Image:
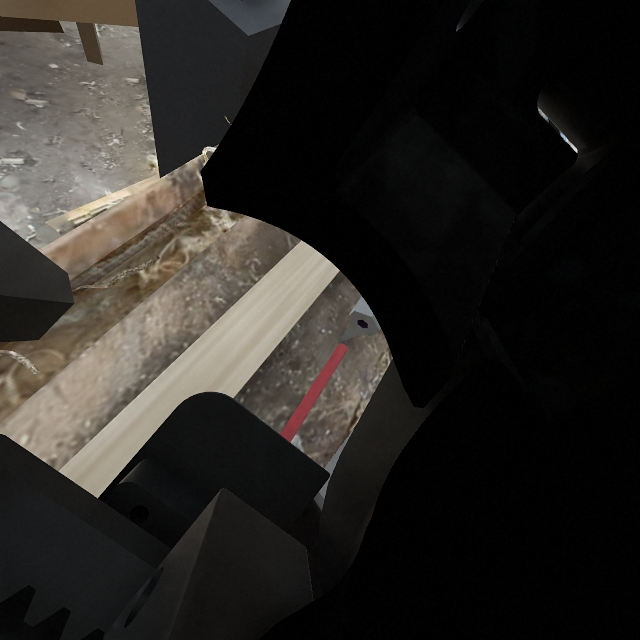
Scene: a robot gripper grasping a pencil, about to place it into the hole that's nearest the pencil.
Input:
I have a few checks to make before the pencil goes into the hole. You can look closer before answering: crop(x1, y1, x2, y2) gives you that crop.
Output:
crop(280, 270, 400, 390)
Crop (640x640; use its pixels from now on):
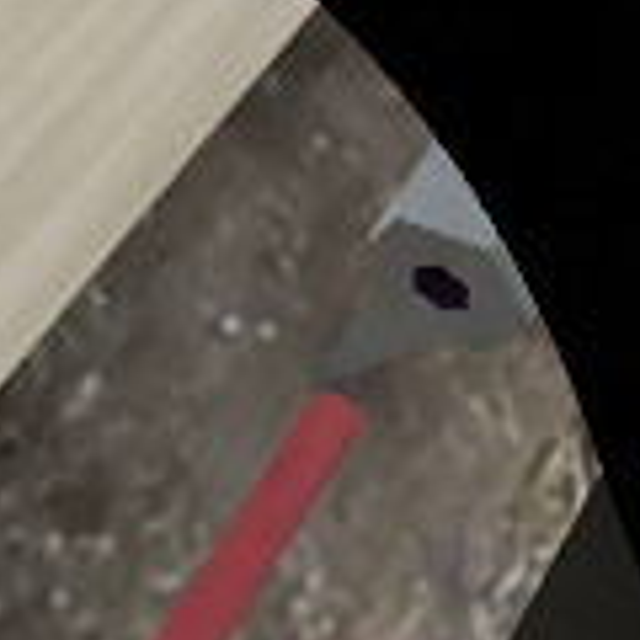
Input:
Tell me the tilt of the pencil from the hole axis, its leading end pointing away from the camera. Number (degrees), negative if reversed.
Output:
0
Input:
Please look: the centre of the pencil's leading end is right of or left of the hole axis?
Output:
Left
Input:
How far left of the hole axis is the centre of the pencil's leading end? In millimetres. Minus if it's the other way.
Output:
2.0
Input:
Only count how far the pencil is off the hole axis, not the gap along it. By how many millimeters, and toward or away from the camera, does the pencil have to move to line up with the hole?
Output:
3.6 mm away from the camera.
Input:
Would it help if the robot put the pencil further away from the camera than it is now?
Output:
Yes
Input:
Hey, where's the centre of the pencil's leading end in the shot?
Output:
[338, 410]
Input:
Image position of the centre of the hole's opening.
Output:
[440, 288]
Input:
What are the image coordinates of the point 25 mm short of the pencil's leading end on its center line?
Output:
[212, 608]
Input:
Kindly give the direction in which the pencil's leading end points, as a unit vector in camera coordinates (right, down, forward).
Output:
[0.51, -0.69, 0.51]
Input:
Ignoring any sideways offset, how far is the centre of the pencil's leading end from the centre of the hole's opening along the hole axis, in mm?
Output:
22.0 mm
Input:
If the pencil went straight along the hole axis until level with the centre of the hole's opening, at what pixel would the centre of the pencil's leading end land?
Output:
[435, 263]
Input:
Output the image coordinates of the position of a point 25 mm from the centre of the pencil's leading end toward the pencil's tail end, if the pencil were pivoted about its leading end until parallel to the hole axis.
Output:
[208, 606]
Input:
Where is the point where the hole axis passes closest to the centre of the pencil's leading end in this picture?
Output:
[345, 434]
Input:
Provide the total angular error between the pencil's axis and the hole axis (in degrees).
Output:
1°
